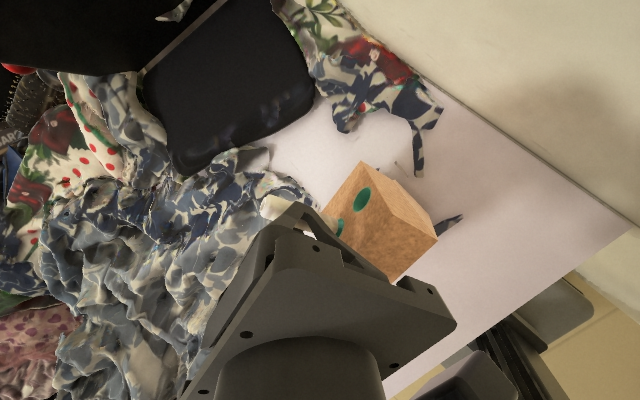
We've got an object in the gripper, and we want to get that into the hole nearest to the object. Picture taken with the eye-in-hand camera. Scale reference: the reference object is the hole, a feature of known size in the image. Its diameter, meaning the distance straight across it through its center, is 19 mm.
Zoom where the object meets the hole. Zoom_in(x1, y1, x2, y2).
zoom_in(260, 150, 370, 260)
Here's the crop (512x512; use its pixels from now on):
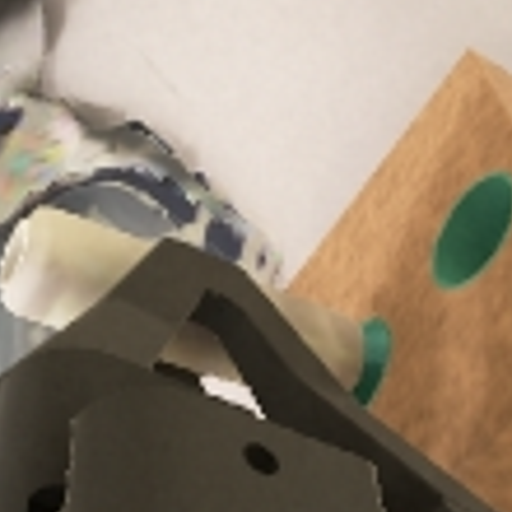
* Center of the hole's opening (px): (354, 374)
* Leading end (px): (345, 366)
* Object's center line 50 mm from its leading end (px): (66, 271)
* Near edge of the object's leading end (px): (366, 376)
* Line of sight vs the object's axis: 59 degrees
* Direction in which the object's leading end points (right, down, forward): [0.84, 0.33, 0.44]
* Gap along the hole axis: 3.2 mm
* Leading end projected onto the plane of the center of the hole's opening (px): (360, 374)
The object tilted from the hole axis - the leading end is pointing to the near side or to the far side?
Far side
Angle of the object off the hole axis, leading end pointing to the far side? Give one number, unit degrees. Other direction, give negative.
+6
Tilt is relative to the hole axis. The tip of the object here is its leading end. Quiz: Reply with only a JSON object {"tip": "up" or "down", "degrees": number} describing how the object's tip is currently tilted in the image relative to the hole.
{"tip": "up", "degrees": 6}
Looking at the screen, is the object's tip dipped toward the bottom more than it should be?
No
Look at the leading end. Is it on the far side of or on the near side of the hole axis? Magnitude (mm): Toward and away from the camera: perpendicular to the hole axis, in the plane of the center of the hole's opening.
Near side, 2.1 mm
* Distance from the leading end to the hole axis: 2.2 mm
